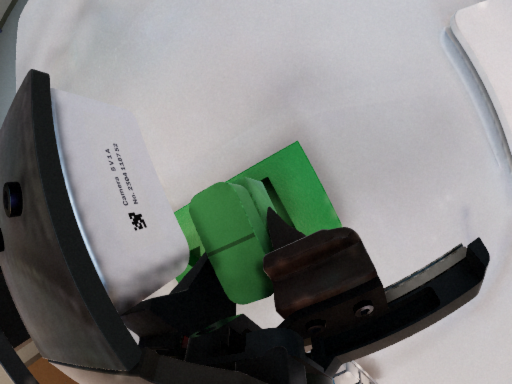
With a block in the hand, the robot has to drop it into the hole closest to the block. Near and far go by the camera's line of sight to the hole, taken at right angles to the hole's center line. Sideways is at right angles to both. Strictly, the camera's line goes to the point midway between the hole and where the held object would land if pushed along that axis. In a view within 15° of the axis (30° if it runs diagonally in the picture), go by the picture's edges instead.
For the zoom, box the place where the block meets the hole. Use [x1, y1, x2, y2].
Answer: [170, 150, 360, 340]
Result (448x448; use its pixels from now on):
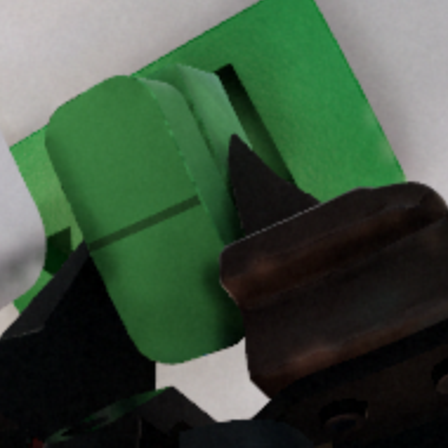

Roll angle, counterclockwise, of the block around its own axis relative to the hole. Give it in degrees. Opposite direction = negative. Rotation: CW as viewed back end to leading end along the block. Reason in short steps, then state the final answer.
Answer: Across its leading end, its midline runs from [172, 97] to [259, 283]
Matched to the hole, that would run from [170, 98] to [261, 283]
So it's rolled about 1° clockwise
So: -1

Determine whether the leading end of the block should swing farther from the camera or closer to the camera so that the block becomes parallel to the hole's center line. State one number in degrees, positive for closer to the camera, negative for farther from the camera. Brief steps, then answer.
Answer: Leading end at [215, 190]
50 mm back along its center line: [154, 219]
If it were straight, that would be at [172, 258]
The difference has a component of 22.3 px closer to the camera
At about 4.16 px/mm, that's 22.3 / 4.16 = 5.4 mm
Its back end leans asin(5.4 / 50) = 6° that way, so its leading end points farther from the camera
So: 6

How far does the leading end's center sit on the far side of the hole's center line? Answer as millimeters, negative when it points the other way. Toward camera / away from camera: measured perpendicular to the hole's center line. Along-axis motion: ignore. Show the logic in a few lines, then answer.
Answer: Leading end at [215, 190], hole at [234, 170]
Gap along the axis ≈ 18.0 mm
Pushed straight in, it lands at [225, 174]
Its miss has a component of 7.8 px farther from the camera
Scale that way ≈ 2.91 px/mm
Offset = 7.8 / 2.91 = 2.7 mm
So: 2.7

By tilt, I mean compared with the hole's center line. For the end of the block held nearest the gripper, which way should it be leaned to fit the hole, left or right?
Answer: right

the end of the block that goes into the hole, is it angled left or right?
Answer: right

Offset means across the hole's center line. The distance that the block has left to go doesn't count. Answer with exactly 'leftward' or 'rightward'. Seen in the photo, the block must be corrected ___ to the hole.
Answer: rightward

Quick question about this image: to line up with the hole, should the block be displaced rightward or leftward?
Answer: It should be displaced rightward.
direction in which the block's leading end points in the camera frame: [0.28, 0.04, 0.96]
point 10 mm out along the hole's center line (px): [229, 179]
